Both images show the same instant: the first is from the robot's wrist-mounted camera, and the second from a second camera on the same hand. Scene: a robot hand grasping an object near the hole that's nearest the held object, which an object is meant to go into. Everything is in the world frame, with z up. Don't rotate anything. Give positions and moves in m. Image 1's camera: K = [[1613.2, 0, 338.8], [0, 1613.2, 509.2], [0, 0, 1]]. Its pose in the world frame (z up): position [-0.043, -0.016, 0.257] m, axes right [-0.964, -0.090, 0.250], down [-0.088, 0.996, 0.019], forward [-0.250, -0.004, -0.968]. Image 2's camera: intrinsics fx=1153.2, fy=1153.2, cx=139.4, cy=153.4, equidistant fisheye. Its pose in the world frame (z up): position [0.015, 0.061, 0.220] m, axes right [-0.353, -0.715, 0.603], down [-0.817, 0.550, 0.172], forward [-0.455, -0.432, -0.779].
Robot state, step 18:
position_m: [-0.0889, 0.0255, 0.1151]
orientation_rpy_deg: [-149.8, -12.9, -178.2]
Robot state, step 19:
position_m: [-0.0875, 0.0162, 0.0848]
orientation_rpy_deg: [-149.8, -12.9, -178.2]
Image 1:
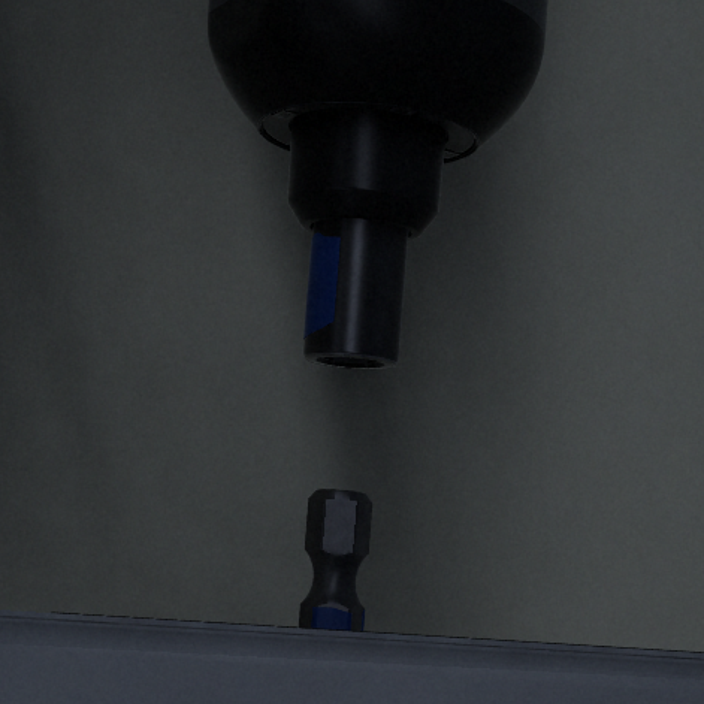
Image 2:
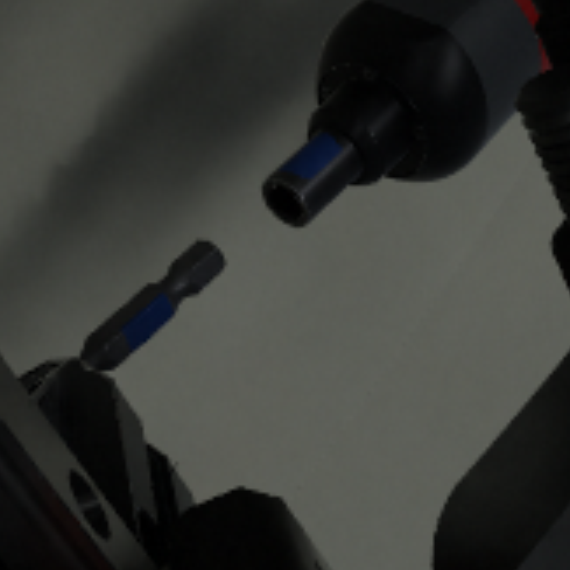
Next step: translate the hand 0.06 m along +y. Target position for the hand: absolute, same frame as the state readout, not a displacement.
[-0.0875, 0.0762, 0.0848]
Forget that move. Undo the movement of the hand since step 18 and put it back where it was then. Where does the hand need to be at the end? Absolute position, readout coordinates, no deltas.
[-0.0889, 0.0255, 0.1151]
